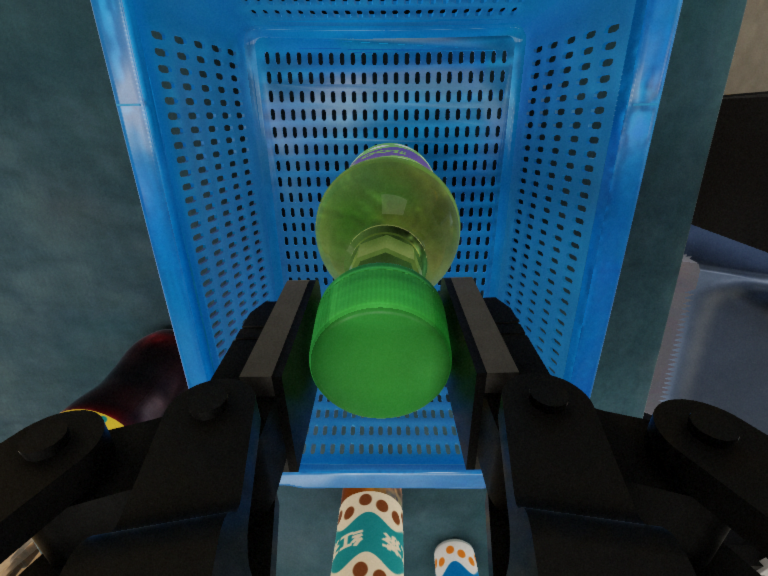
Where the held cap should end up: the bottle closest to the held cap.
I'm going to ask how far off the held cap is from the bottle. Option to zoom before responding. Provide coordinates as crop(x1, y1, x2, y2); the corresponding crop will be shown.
crop(240, 140, 520, 420)
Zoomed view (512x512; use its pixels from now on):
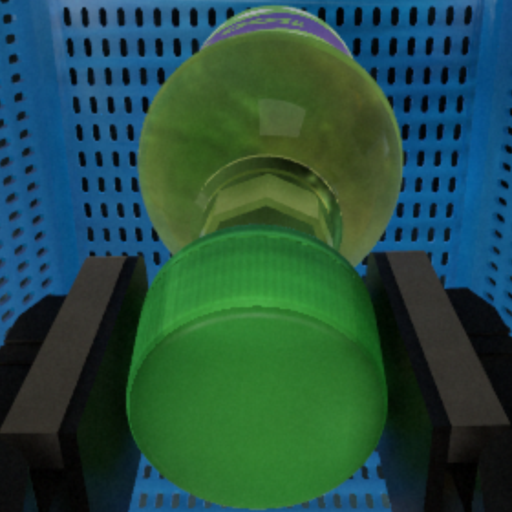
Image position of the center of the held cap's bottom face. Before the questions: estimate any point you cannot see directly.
[258, 329]
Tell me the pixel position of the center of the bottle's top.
[264, 266]
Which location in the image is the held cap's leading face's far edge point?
[252, 420]
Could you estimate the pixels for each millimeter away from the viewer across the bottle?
5.3
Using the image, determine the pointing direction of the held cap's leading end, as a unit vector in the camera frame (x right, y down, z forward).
[0.00, -0.46, 0.89]
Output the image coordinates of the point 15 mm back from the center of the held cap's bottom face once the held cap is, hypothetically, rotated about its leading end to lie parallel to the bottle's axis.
[254, 391]
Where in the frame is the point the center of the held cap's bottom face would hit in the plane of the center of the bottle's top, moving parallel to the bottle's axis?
[263, 241]
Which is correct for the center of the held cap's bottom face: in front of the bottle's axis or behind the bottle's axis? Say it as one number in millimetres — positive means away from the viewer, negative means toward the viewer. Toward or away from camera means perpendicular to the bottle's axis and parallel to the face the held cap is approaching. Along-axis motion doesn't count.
-5
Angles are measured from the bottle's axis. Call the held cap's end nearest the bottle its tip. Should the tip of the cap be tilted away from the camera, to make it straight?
Yes
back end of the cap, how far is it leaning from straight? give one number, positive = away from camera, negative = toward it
+4°
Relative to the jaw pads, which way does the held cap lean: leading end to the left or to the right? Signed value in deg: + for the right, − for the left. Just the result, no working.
1
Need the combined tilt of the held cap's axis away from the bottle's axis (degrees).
4°
